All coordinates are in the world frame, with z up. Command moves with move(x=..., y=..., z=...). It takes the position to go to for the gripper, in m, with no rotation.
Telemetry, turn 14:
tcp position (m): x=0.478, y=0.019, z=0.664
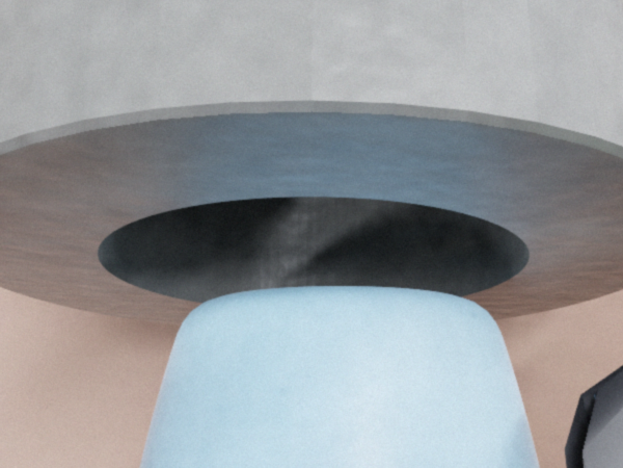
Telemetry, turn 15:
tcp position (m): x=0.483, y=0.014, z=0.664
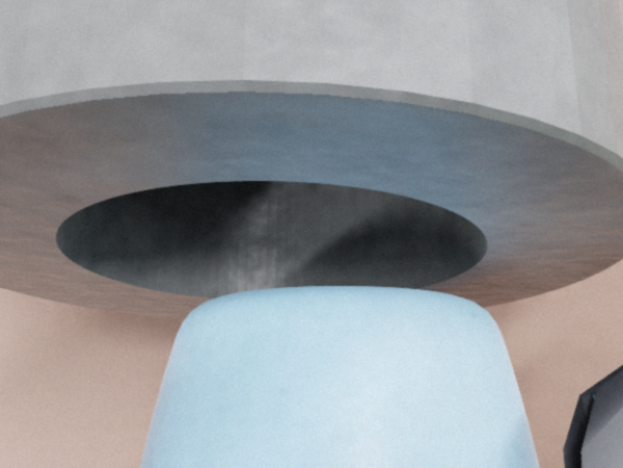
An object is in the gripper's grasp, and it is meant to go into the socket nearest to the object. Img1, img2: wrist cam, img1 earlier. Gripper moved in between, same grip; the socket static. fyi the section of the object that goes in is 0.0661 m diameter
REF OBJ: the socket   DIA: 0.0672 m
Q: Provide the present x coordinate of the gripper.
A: 0.483
